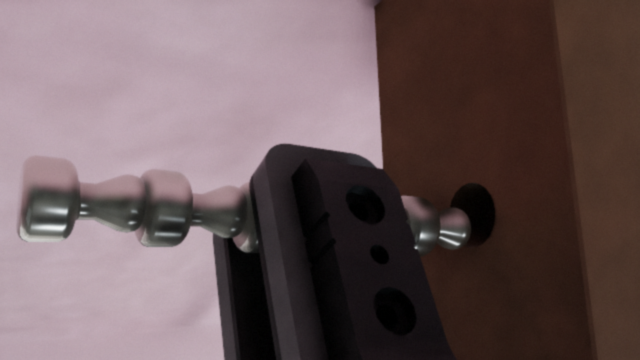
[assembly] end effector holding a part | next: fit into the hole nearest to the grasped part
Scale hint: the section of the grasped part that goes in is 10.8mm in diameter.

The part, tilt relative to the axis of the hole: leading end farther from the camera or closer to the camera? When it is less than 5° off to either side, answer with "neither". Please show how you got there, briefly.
If it were straight, the part would be seen about 48° from end-on
It's seen about 46° from end-on
Its back end leans 48 - 46 = 2° closer to the camera, so its leading end points farther from the camera
Final answer: neither
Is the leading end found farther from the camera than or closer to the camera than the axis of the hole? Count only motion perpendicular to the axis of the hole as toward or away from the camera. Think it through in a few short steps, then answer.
Leading end at [459, 228], hole at [471, 215]
Gap along the axis ≈ 4.9 mm
Pushed straight in, it lands at [476, 229]
Its miss has a component of 6.3 px closer to the camera
Scale that way ≈ 3.33 px/mm
Offset = 6.3 / 3.33 = 1.9 mm
Final answer: closer
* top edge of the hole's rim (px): [472, 182]
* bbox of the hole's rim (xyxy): [449, 182, 495, 247]
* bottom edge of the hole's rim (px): [470, 247]
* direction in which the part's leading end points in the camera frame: [0.86, 0.08, 0.50]
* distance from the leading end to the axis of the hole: 3.6 mm
